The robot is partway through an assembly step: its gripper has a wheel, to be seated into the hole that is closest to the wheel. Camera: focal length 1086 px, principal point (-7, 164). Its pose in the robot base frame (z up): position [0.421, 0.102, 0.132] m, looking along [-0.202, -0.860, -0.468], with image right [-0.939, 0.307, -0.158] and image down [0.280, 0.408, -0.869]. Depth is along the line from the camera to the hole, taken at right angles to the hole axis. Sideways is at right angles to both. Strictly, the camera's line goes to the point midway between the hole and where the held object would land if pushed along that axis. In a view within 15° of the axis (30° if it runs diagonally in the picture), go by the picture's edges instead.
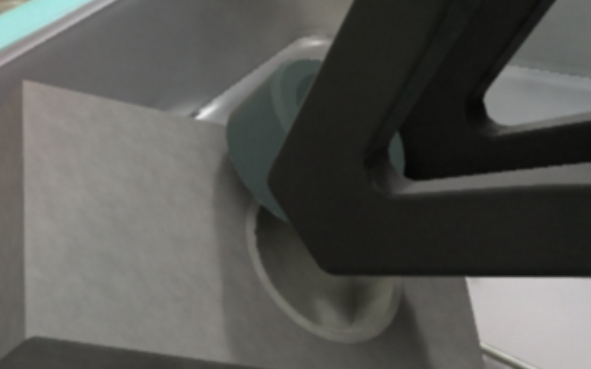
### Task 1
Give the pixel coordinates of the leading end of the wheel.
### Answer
(287, 166)
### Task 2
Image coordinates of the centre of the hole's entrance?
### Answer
(325, 253)
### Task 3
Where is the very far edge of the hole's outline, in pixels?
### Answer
(371, 220)
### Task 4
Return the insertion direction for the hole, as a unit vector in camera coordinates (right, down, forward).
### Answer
[-0.37, 0.44, 0.82]
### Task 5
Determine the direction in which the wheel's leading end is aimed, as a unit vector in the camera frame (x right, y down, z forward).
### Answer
[-0.45, 0.54, 0.72]
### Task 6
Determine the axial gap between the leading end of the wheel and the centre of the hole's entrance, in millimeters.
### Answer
2.7 mm
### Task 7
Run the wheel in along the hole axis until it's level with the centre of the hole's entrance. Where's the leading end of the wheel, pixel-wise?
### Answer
(275, 175)
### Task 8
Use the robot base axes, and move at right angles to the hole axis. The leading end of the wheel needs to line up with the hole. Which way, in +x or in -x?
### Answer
-x
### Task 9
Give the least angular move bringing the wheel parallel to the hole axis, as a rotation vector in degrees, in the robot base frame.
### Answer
[-5, 4, -6]
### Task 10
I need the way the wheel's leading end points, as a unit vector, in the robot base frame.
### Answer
[0.42, -0.53, -0.73]
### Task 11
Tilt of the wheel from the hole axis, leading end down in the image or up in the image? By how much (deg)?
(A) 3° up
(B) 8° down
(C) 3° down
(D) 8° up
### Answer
C
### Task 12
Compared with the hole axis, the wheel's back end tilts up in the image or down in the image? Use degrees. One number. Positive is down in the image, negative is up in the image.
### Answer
-3
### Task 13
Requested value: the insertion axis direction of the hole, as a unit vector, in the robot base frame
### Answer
[0.31, -0.64, -0.71]
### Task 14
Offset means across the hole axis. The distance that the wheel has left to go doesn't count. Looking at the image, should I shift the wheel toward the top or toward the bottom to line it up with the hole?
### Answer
Shift it toward the bottom of the image.
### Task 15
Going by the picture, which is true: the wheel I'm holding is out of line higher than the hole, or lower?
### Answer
higher
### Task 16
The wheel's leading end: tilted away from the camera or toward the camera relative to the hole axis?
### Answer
Toward
